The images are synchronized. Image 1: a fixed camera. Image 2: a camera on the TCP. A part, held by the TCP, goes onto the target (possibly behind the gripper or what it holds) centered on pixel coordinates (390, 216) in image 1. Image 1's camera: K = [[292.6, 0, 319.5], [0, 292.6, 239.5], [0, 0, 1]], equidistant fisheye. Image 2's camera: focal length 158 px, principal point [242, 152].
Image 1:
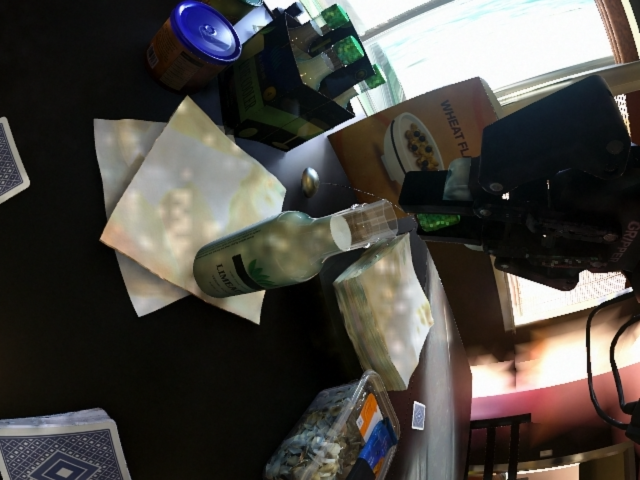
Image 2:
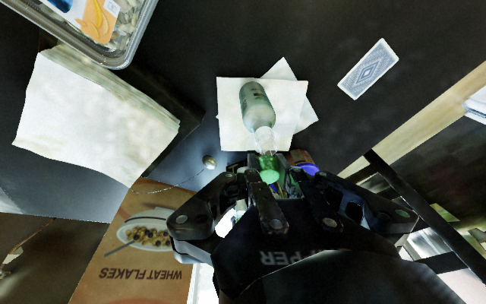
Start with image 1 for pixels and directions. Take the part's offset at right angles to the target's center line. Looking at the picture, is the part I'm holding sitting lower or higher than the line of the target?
lower
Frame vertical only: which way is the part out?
Toward the bottom
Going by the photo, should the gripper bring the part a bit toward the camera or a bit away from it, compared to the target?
A bit toward the camera, 8.4 mm.
